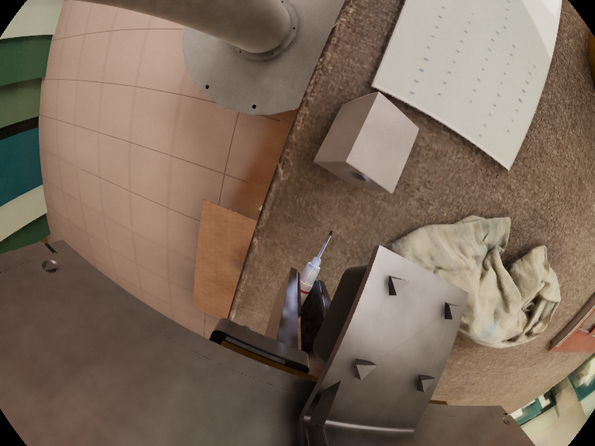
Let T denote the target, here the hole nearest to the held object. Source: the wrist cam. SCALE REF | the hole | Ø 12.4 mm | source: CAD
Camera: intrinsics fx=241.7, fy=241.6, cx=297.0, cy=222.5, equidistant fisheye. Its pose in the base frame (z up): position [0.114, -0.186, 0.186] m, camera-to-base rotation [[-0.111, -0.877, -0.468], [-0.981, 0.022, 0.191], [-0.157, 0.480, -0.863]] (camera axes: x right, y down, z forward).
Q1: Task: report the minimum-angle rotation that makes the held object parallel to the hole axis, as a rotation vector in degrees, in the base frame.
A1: [0, 0, 0]

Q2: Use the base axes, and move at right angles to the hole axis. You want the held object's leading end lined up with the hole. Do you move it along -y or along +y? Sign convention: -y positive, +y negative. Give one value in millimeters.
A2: -0.7

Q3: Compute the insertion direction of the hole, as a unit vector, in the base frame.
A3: [0.76, -0.47, -0.44]

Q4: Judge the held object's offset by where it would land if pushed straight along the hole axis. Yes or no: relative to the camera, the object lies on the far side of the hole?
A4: Yes

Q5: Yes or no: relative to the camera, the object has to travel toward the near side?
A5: Yes

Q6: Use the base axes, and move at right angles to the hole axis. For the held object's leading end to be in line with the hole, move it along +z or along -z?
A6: +z
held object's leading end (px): (332, 230)
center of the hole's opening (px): (356, 175)
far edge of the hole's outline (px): (355, 178)
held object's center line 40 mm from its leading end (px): (302, 287)
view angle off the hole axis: 77 deg
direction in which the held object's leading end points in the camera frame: [0.45, -0.89, -0.06]
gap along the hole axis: 34.5 mm
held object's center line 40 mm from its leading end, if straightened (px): (302, 287)
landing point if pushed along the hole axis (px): (356, 180)
